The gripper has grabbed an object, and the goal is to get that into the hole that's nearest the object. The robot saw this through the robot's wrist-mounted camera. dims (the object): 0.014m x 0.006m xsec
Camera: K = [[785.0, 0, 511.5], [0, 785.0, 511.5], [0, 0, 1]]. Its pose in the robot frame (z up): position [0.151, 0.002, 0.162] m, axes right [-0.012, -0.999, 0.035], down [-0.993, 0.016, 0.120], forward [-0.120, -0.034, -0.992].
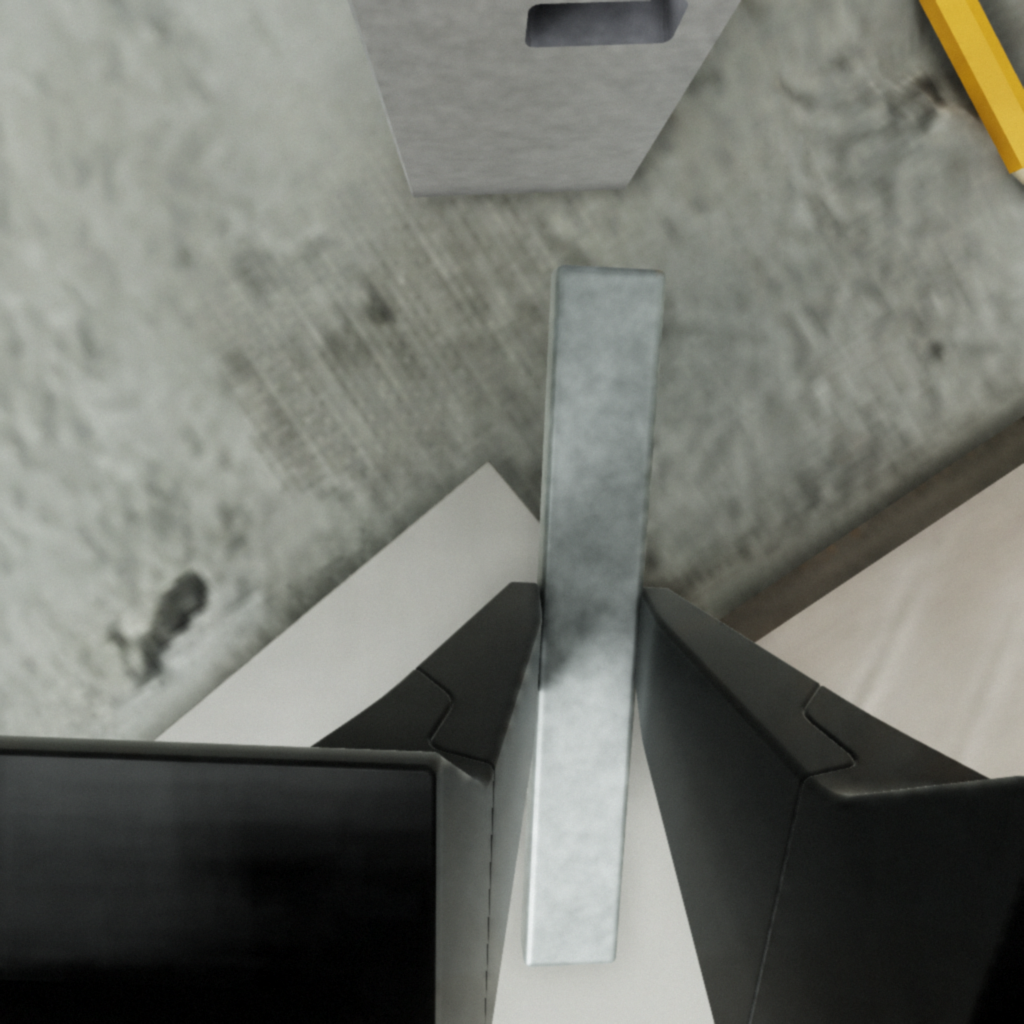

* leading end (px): (608, 268)
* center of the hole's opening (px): (603, 24)
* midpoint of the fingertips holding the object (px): (574, 620)
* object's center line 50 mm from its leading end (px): (586, 641)
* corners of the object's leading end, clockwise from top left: (550, 268), (557, 263), (668, 269), (655, 274)
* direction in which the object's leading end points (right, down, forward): [0.04, -0.98, -0.19]
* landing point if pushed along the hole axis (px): (601, 33)
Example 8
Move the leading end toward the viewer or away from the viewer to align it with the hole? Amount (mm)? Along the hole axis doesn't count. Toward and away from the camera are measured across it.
toward, 2.2 mm
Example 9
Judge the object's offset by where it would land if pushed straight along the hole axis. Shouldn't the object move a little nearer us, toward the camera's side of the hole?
Yes
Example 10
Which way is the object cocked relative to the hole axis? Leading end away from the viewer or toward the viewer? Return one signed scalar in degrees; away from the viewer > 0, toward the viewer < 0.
-3.6
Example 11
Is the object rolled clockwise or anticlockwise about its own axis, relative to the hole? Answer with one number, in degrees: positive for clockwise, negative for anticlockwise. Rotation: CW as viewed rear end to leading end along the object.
4.1
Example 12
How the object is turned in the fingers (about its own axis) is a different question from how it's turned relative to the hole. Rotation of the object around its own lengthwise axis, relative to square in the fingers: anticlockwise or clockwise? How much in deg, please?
clockwise, 6.3°
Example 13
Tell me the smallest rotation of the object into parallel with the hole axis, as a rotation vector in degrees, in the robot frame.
[0, 4, 5]
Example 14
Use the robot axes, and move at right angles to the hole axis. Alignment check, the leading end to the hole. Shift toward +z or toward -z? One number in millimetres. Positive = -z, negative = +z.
-2.2
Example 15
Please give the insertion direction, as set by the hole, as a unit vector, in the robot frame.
[1.00, 0.03, 0.00]
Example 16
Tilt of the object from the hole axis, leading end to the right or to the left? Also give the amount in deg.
right, 5.3°
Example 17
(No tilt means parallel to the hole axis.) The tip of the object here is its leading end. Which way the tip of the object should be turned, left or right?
It should be turned to the left.
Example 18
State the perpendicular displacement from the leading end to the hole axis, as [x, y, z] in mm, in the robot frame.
[0.0, 0.0, 2.2]
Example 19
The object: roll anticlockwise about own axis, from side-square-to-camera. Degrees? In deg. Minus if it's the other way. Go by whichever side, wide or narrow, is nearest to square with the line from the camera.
-12.6
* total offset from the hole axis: 2.2 mm
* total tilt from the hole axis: 6.4°
